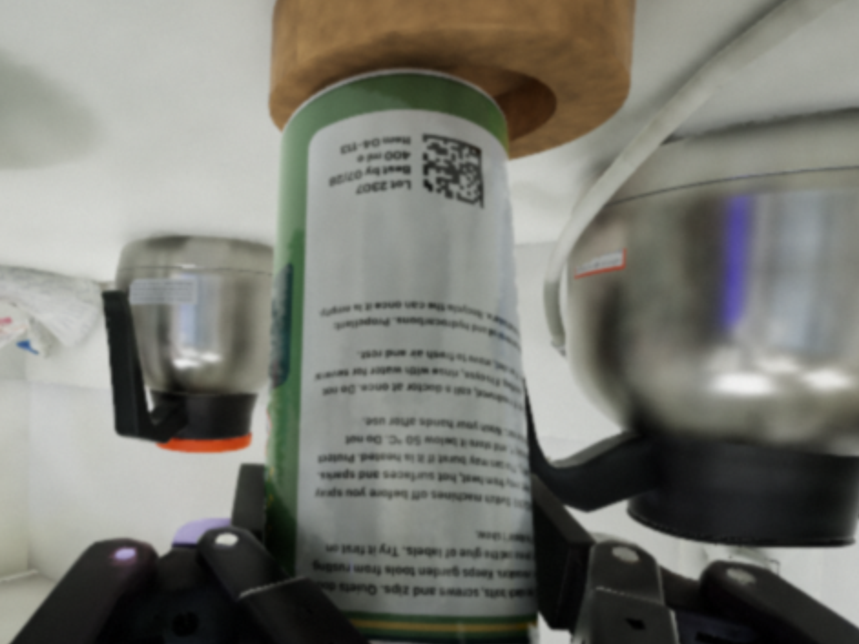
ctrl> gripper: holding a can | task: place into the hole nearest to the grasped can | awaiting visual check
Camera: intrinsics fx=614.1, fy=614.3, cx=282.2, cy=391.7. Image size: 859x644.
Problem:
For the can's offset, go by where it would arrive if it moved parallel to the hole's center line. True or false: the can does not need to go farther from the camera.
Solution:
False
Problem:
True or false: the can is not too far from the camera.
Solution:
True
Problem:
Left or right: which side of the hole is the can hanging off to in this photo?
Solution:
left
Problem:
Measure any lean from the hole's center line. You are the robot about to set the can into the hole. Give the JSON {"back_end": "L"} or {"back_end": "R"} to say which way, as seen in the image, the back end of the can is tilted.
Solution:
{"back_end": "R"}
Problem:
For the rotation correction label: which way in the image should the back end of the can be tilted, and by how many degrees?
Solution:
Left, 3.3°
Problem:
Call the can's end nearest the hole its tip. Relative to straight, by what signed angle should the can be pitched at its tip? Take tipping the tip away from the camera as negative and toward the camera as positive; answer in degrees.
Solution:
+17.3°
